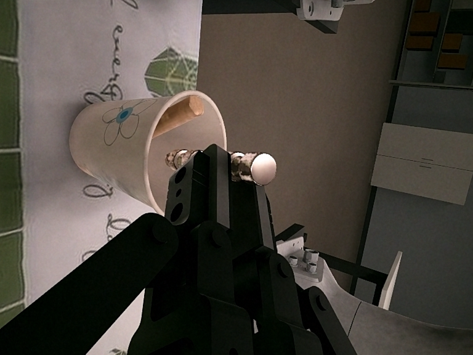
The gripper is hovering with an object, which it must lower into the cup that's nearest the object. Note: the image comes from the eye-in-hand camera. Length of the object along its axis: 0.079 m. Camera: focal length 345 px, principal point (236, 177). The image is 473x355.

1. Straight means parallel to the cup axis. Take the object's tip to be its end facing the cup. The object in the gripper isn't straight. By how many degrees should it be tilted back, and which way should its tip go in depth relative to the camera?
27°, tip toward the camera
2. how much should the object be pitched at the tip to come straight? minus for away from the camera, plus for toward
+27°
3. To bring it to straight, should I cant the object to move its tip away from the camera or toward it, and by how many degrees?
Tip toward the camera, 27°
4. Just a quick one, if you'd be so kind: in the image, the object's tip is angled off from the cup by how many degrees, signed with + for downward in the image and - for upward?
+4°
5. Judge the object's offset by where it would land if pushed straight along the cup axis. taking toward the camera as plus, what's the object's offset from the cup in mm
+19.2 mm
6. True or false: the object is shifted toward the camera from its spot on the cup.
True
